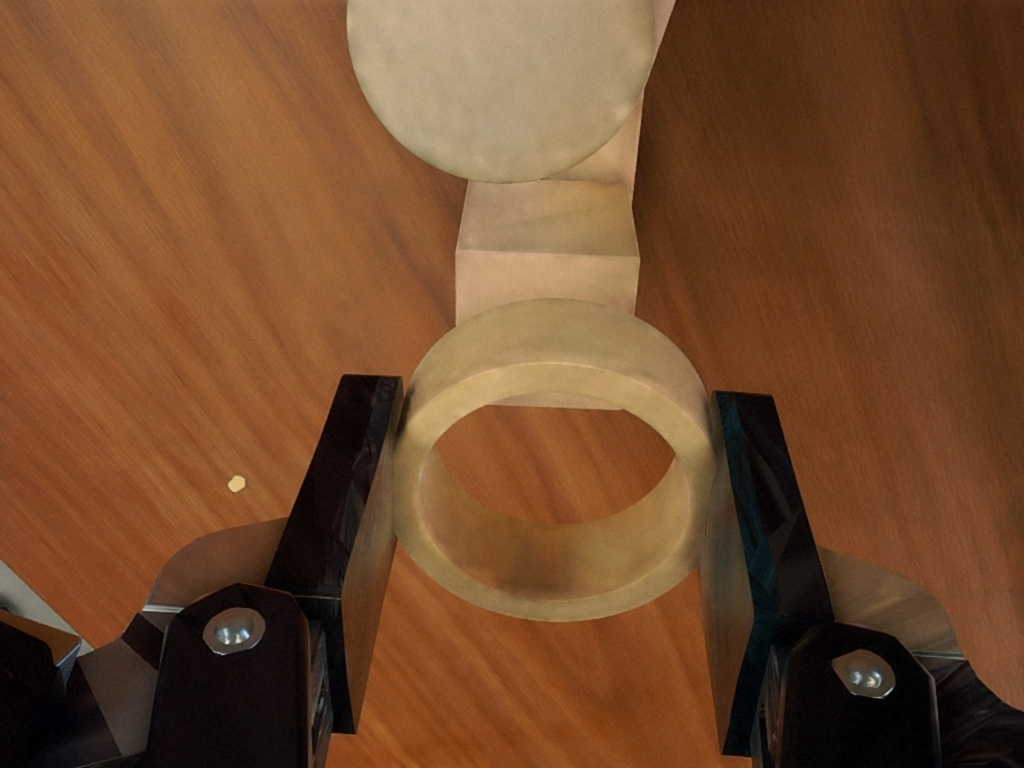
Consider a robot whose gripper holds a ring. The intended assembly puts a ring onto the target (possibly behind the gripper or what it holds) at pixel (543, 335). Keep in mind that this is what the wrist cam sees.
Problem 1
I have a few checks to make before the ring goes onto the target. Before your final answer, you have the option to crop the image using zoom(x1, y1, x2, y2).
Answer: zoom(320, 190, 790, 660)
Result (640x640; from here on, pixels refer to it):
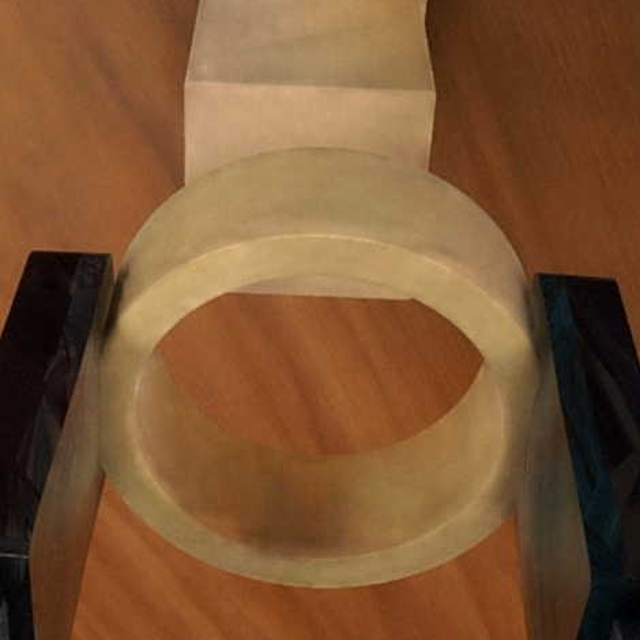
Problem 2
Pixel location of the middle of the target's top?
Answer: x=304, y=198
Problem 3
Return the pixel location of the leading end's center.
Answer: x=320, y=326
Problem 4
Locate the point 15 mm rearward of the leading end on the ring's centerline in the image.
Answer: x=316, y=429
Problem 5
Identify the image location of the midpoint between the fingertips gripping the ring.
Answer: x=318, y=338
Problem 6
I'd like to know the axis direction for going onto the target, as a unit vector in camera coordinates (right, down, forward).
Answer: [0.04, -0.56, 0.83]
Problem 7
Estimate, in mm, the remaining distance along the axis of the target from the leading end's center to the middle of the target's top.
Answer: 29 mm
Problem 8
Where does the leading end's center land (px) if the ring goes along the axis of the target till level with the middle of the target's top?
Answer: x=320, y=176
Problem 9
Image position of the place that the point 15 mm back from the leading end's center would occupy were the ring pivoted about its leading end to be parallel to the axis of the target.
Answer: x=320, y=429
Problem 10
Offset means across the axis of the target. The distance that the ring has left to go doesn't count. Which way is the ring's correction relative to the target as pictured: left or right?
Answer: Left
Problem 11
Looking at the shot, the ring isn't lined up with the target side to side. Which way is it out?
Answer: Right
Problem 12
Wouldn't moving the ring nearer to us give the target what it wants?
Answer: No
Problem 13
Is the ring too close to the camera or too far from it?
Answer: Too close
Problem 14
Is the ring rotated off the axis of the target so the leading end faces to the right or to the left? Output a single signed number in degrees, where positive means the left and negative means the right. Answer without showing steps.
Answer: -1
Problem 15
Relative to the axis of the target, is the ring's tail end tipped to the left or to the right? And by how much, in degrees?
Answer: left, 1°
